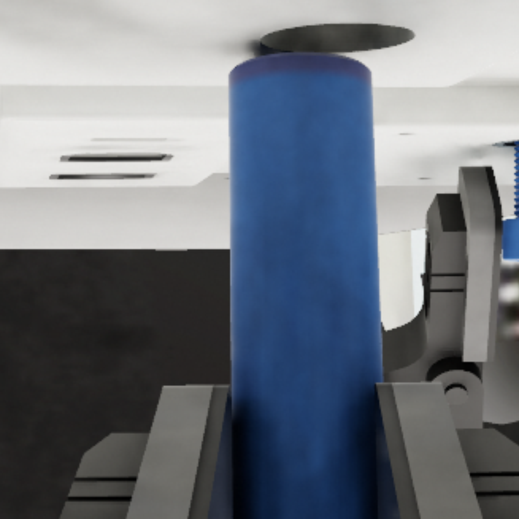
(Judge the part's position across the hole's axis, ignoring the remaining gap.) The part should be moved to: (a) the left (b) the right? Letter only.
b
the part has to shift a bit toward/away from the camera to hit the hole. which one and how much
toward, 3 mm
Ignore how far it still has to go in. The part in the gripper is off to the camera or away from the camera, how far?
Away from the camera, 3 mm.
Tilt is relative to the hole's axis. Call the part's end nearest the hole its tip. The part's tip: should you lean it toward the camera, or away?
toward
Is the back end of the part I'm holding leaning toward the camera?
Yes.
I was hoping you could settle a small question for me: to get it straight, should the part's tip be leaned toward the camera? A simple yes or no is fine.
Yes
